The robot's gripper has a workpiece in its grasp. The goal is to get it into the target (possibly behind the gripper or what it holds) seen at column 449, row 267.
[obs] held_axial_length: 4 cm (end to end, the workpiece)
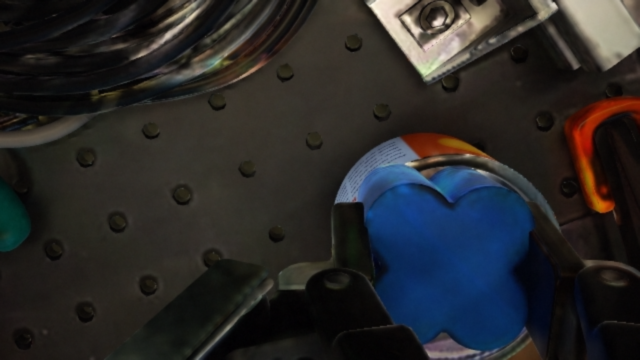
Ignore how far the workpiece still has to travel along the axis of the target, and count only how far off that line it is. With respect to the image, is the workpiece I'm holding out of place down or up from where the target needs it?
up
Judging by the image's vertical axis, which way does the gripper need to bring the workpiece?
Down
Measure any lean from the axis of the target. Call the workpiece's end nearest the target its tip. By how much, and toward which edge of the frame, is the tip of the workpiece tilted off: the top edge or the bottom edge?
3° toward the bottom edge
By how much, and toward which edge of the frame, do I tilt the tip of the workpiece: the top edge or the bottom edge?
3° toward the top edge
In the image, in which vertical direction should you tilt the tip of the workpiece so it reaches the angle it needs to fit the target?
Up
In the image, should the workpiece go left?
No
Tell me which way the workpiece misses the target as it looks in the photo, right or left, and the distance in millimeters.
Left, 8 millimeters
